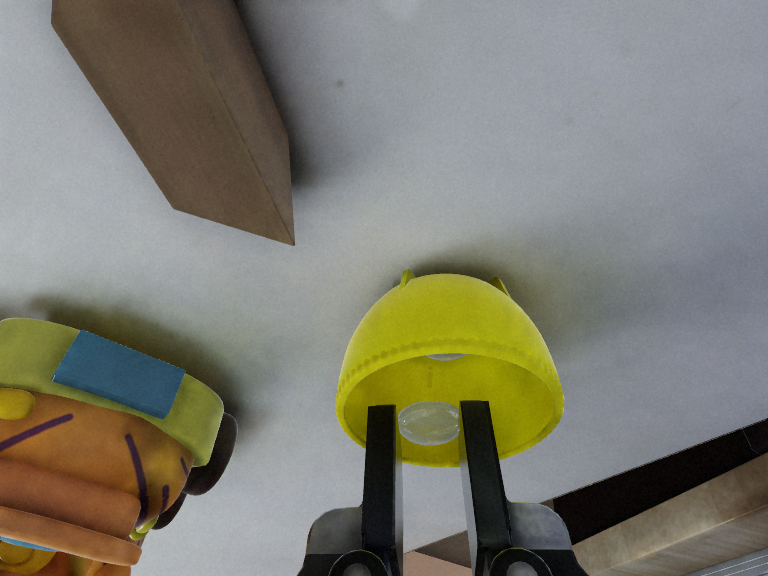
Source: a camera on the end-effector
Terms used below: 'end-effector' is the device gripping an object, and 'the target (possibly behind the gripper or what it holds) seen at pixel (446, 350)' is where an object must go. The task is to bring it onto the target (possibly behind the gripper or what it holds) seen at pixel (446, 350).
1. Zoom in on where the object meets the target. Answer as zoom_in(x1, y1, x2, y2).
zoom_in(340, 280, 520, 460)
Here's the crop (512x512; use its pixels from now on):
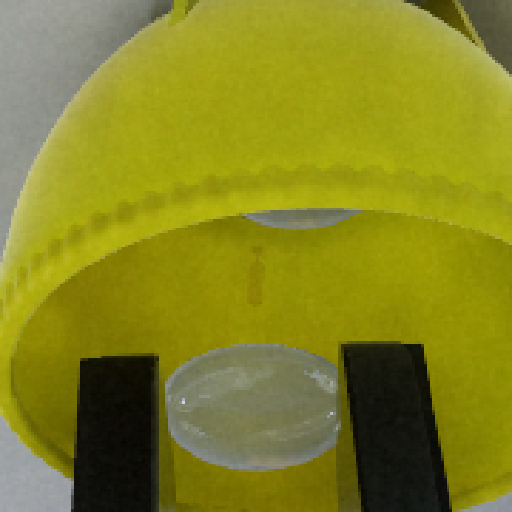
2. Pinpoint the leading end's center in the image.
(256, 380)
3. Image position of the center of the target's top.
(302, 199)
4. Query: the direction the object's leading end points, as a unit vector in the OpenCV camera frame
[0.02, -0.78, 0.63]
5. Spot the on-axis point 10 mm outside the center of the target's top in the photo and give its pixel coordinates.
(308, 278)
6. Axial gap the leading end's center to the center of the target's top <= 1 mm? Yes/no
no
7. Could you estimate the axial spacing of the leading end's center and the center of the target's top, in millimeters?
18.9 mm
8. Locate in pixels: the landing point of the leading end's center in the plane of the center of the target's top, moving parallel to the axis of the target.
(250, 224)
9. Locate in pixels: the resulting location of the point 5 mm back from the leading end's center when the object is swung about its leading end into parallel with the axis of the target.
(258, 427)
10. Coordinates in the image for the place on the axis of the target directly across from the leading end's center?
(314, 356)
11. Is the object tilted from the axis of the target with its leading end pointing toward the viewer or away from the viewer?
toward
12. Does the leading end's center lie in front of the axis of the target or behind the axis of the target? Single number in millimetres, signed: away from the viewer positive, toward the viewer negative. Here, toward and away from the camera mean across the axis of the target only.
4.0
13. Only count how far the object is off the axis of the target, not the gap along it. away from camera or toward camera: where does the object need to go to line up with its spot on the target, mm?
toward camera, 4.0 mm
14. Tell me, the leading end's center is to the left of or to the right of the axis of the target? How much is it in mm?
left, 5.6 mm
